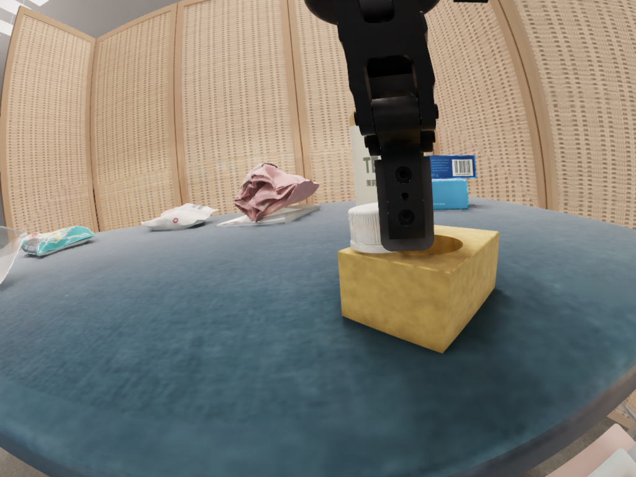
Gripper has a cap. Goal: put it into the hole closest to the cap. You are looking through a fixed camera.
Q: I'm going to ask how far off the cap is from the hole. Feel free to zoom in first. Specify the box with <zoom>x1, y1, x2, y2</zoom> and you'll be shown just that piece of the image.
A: <zoom>230, 100, 480, 350</zoom>
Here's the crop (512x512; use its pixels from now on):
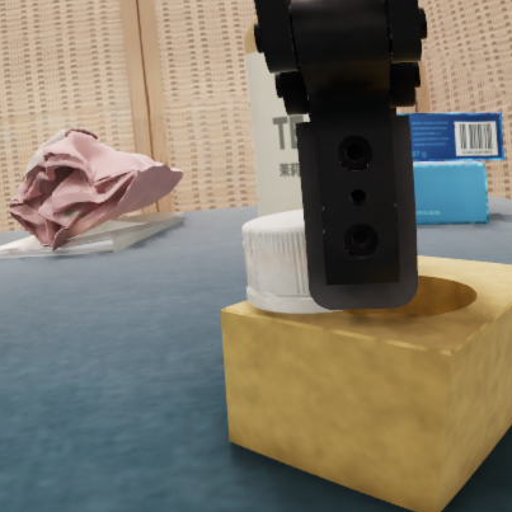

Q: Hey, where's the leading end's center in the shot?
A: [324, 290]

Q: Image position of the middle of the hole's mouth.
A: [394, 293]

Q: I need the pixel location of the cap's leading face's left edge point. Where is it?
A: [249, 296]

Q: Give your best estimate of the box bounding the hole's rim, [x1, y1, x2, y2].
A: [312, 274, 476, 317]

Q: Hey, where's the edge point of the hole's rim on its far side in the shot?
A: [390, 274]

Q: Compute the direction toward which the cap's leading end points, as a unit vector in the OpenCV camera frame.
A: [0.15, 0.97, 0.20]

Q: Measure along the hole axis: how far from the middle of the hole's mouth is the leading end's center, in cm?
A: 0.15 cm

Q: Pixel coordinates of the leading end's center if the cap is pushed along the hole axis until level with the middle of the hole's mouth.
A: [324, 296]
